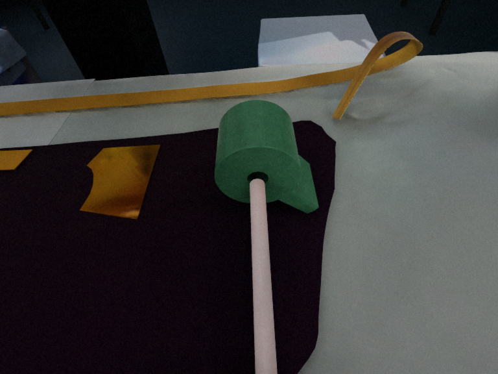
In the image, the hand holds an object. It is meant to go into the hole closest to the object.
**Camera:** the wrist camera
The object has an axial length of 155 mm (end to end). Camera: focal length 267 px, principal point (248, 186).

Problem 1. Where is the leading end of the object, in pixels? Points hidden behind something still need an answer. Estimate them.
(257, 182)
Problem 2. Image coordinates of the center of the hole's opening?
(257, 178)
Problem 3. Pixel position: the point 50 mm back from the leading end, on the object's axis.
(261, 270)
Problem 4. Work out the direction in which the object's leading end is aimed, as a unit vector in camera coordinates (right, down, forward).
[-0.02, -0.84, 0.54]
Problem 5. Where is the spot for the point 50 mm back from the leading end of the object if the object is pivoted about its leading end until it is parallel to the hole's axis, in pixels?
(260, 266)
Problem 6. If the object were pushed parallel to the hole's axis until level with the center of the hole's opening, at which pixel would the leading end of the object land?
(257, 179)
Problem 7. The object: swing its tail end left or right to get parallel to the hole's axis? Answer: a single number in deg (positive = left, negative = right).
0
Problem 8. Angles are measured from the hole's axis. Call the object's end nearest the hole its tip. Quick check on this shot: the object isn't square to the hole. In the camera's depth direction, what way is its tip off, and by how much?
Toward the camera, 7°
